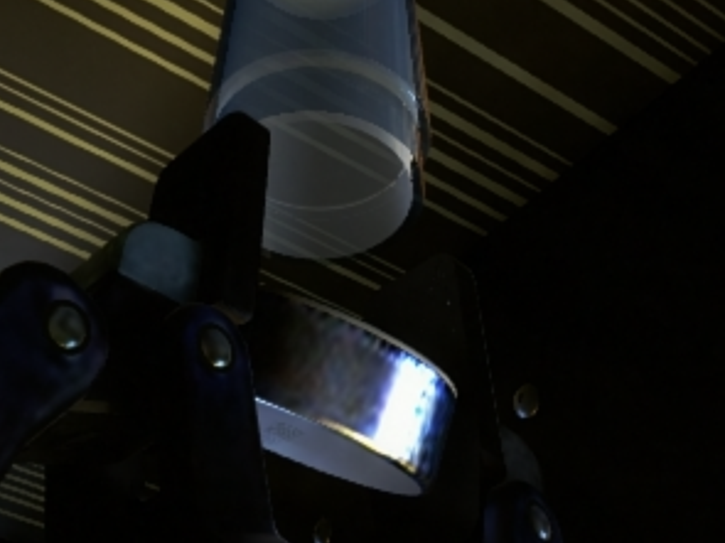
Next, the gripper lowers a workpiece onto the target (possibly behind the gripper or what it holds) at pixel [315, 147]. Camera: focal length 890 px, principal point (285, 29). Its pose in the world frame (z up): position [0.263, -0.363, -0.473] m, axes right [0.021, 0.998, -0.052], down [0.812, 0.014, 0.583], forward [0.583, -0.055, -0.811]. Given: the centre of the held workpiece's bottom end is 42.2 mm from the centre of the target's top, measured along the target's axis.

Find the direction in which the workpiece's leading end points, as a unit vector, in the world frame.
[-0.34, 0.32, -0.88]

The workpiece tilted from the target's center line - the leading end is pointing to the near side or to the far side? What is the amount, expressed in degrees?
near side, 21°

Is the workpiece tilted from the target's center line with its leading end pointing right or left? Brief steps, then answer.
Leading end at (312, 342)
10 mm back along its center line: (288, 409)
If it were straight, that would be at (310, 403)
The difference has a component of 21.6 px left
At about 7.01 px/mm, that's 21.6 / 7.01 = 3.1 mm
Its rear end leans asin(3.1 / 10) = 18° that way, so its leading end points right
Answer: right

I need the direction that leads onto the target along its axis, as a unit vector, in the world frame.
[0.00, 0.00, -1.00]

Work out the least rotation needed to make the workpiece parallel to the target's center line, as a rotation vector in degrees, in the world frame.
[-19, -20, 0]
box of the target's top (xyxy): [206, 60, 427, 223]
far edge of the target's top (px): (313, 224)
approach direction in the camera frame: [0.05, -0.58, 0.81]
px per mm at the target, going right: 5.3
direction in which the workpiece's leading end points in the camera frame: [0.36, -0.79, 0.50]
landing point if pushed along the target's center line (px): (318, 148)
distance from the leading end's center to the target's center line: 0.5 mm
